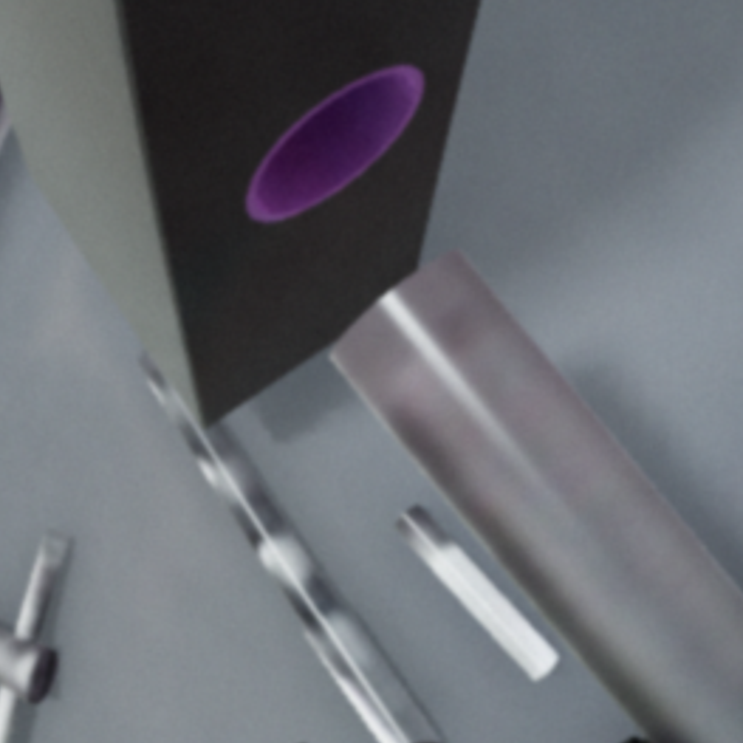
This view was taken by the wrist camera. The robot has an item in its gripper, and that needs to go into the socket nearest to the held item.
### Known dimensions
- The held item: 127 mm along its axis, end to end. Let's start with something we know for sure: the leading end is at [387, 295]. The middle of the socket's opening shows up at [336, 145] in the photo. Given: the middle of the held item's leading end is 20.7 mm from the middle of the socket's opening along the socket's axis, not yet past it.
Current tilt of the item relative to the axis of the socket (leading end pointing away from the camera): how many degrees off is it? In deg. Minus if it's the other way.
-6
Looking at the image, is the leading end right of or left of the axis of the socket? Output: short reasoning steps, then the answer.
Leading end at [387, 295], socket at [336, 145]
Gap along the axis ≈ 20.7 mm
Pushed straight in, it lands at [292, 171]
Its miss has a component of 50.4 px left
Scale that way ≈ 7.94 px/mm
Offset = 50.4 / 7.94 = 6.3 mm
Answer: left
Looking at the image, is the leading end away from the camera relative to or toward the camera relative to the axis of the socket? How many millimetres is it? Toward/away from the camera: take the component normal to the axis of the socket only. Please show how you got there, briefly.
Leading end at [387, 295], socket at [336, 145]
Gap along the axis ≈ 20.7 mm
Pushed straight in, it lands at [292, 171]
Its miss has a component of 7.3 px toward the camera
Scale that way ≈ 3.06 px/mm
Offset = 7.3 / 3.06 = 2.4 mm
Answer: 2.4 mm toward
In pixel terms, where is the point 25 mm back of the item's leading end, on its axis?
[518, 455]
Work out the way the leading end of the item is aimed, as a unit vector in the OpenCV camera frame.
[-0.63, -0.77, -0.02]
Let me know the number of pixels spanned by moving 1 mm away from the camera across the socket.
3.0
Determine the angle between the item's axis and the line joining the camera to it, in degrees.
80
